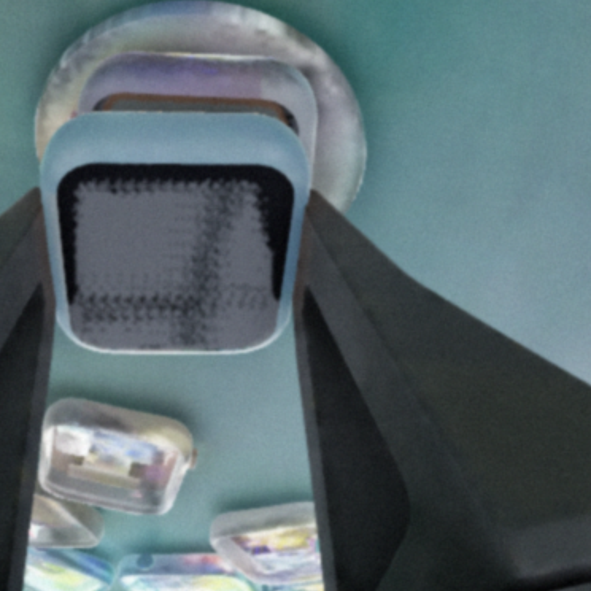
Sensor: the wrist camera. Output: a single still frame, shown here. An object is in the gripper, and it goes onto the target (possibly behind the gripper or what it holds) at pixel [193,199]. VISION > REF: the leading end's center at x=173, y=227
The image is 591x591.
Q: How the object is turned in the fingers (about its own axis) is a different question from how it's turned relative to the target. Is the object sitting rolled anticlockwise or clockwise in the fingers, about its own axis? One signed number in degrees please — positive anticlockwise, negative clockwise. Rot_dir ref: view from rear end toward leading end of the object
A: -1
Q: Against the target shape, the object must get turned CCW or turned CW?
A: CCW
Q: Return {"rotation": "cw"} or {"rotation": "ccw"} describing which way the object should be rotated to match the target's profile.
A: {"rotation": "ccw"}
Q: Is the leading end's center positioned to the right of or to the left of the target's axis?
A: left
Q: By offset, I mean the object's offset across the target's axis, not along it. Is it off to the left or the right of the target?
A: left
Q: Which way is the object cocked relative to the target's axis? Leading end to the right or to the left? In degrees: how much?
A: left, 8°
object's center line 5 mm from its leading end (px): x=174, y=249
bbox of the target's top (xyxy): [84, 90, 305, 288]
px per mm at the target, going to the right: 6.3
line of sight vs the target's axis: 41°
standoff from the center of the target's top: 7.0 mm
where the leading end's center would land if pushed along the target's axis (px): x=179, y=197
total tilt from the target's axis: 8°
